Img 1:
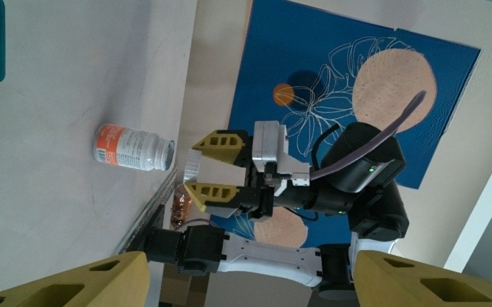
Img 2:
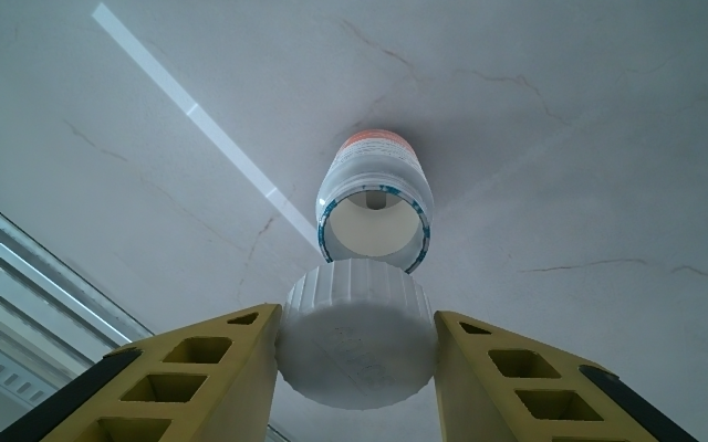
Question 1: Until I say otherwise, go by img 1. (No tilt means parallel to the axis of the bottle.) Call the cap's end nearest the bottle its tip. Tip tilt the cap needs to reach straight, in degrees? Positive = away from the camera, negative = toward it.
+6°

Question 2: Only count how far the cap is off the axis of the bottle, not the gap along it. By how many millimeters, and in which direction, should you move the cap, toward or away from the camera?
14 mm toward the camera

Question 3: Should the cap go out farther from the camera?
No

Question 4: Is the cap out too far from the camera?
Yes

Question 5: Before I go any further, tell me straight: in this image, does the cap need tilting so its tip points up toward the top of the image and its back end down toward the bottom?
Yes

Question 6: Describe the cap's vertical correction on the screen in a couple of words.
Move it up

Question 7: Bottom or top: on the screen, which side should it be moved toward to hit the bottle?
top
